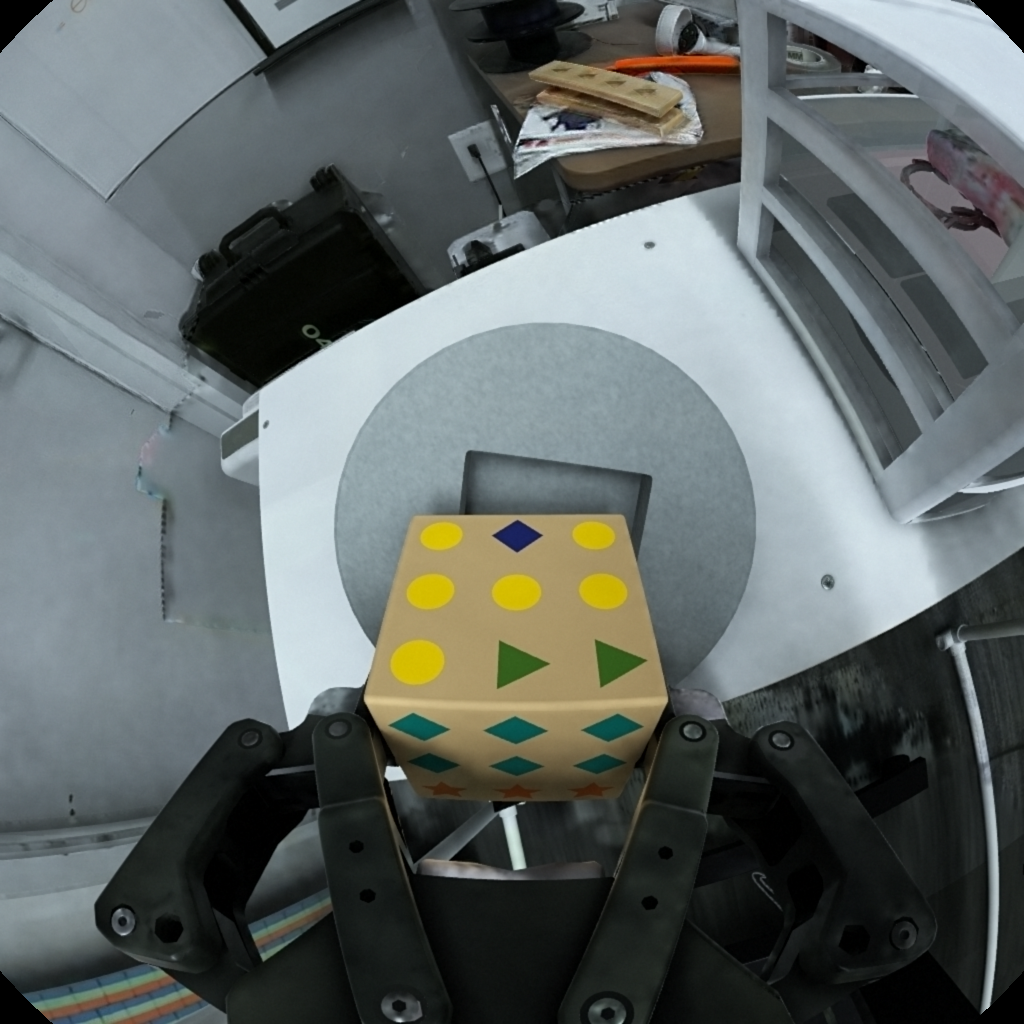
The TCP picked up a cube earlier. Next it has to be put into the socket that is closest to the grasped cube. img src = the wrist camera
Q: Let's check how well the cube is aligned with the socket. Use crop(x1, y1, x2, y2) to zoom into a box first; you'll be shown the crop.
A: crop(250, 390, 740, 880)
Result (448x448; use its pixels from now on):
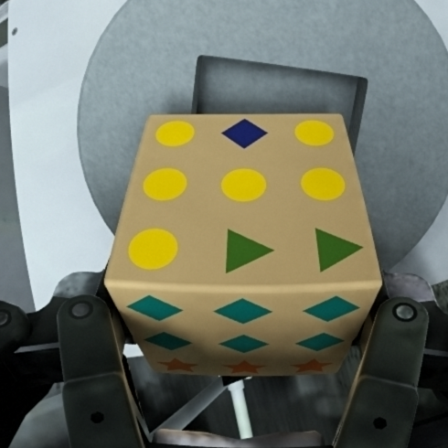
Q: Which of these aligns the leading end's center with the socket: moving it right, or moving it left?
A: right
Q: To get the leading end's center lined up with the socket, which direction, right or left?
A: right
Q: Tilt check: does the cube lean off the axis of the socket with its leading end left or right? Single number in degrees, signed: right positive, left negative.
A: -0.9
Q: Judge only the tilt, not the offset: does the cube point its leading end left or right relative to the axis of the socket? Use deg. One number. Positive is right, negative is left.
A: -0.9
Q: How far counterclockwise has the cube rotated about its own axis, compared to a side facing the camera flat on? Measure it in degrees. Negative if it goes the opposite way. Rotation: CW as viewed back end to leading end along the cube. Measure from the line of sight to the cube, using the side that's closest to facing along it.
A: 1.0
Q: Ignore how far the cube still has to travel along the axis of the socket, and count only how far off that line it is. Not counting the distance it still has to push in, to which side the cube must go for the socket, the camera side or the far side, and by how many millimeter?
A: To the camera side, 6.5 mm.
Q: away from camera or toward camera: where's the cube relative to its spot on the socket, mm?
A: away from camera, 6.5 mm
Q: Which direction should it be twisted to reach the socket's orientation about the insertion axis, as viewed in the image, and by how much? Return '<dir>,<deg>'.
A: clockwise,7.6
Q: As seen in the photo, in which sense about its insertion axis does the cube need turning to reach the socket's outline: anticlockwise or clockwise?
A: clockwise
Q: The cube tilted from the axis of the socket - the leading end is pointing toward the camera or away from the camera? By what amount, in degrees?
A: 24.3° toward
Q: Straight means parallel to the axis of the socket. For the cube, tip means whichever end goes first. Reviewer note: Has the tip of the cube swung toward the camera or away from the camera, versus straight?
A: The tip has swung 24.3° toward the camera.
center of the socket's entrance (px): [272, 149]
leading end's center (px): [245, 180]
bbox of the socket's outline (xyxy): [181, 54, 369, 231]
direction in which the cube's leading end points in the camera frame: [0.02, -0.61, 0.80]
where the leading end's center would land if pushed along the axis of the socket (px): [246, 165]
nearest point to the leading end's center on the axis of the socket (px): [273, 162]
